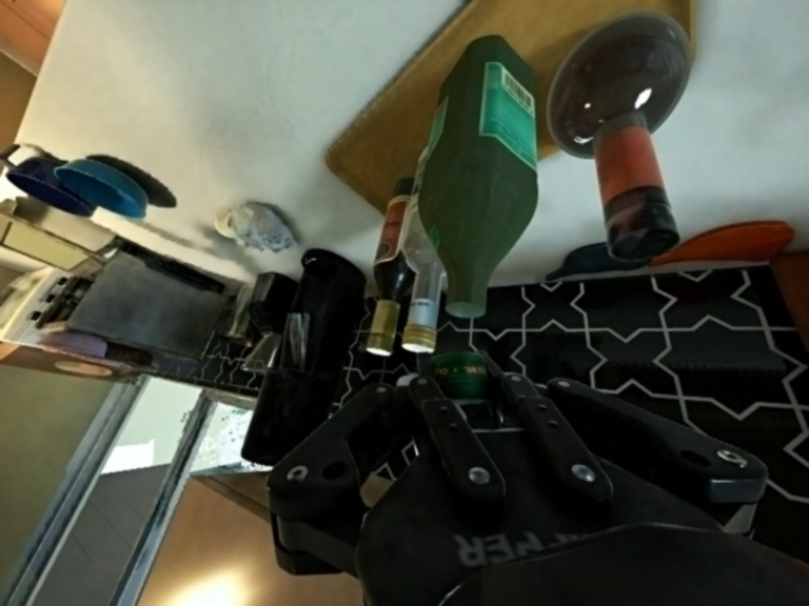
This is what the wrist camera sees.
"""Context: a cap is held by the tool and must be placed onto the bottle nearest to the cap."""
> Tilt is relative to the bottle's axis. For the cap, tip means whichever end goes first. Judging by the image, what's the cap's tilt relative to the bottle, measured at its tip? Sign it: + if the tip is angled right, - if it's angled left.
-11°

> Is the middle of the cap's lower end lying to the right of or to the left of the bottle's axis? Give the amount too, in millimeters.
2.9 mm left

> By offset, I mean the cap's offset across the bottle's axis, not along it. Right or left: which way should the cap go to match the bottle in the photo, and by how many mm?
Right, 2.9 mm

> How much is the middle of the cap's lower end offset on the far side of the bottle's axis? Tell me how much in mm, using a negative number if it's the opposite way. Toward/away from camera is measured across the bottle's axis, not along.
-9.4
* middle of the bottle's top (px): (465, 310)
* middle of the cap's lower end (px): (455, 358)
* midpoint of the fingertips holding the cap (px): (449, 365)
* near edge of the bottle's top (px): (466, 302)
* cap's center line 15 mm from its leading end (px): (458, 386)
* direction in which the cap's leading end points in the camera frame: [-0.02, -0.90, 0.43]
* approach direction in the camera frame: [0.17, -0.91, 0.39]
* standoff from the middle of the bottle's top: 33.7 mm
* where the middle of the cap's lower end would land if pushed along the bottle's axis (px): (460, 304)
